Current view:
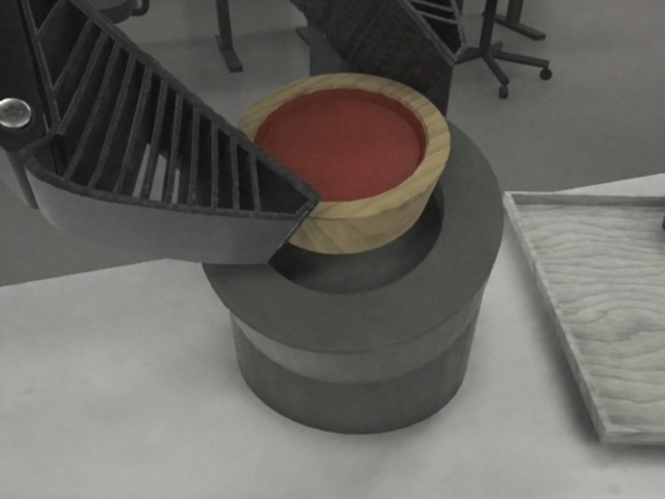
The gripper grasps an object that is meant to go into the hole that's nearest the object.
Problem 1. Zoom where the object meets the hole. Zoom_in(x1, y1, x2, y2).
zoom_in(200, 50, 570, 420)
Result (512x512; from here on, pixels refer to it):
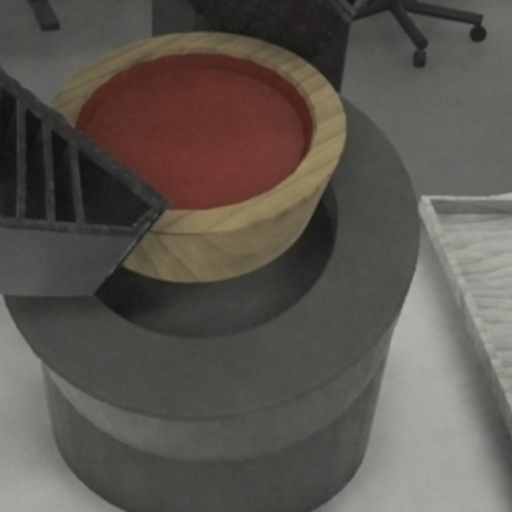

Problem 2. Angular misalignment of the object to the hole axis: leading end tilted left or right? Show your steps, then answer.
Leading end at (196, 190)
10 mm back along its center line: (193, 150)
If it were straight, that would be at (191, 157)
The difference has a component of 3.5 px right
At about 5.63 px/mm, that's 3.5 / 5.63 = 0.6 mm
Its back end leans asin(0.6 / 10) = 3° that way, so its leading end points left
=> Left

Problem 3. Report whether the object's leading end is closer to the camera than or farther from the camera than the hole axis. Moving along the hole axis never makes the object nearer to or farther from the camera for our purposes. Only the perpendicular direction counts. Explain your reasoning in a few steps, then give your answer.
Leading end at (196, 190), hole at (201, 214)
Gap along the axis ≈ 9.6 mm
Pushed straight in, it lands at (199, 218)
Its miss has a component of 3.3 px closer to the camera
Scale that way ≈ 4.18 px/mm
Offset = 3.3 / 4.18 = 0.8 mm
=> Closer

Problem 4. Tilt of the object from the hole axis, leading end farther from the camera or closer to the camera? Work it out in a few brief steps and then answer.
Leading end at (196, 190)
10 mm back along its center line: (193, 150)
If it were straight, that would be at (191, 157)
The difference has a component of 7.1 px farther from the camera
At about 4.48 px/mm, that's 7.1 / 4.48 = 1.6 mm
Its back end leans asin(1.6 / 10) = 9° that way, so its leading end points closer to the camera
=> Closer

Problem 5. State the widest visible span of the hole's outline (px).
269

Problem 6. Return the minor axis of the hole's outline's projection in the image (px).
224

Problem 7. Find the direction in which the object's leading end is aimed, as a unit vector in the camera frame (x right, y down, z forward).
[0.05, 0.62, 0.79]

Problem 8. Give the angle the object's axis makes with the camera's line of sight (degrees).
45
